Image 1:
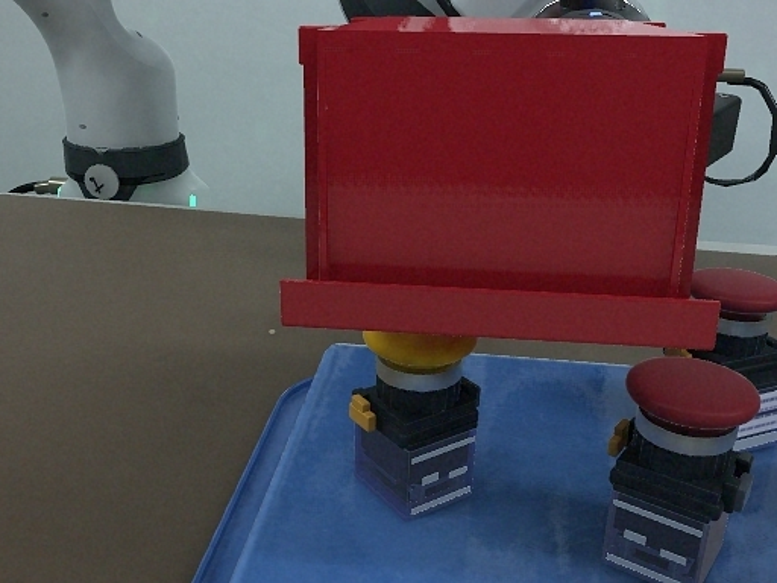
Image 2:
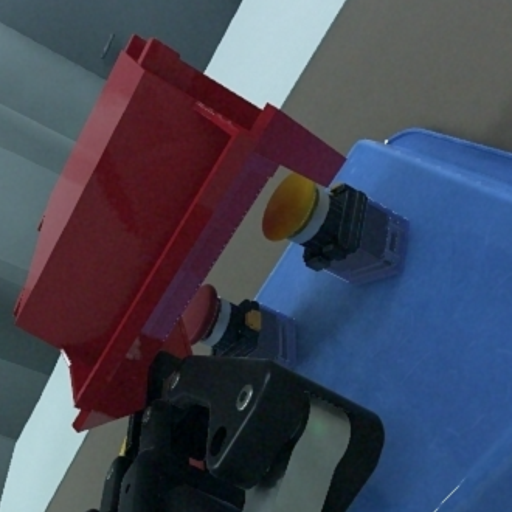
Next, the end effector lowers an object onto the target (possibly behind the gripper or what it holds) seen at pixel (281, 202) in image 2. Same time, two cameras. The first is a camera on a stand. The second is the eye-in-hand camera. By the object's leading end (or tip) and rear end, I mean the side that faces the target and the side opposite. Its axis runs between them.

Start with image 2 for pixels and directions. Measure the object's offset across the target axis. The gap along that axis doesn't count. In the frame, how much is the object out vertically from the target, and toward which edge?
23 mm, toward the bottom edge
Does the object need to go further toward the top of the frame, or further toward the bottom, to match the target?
Further toward the top
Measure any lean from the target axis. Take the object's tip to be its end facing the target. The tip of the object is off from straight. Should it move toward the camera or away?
toward
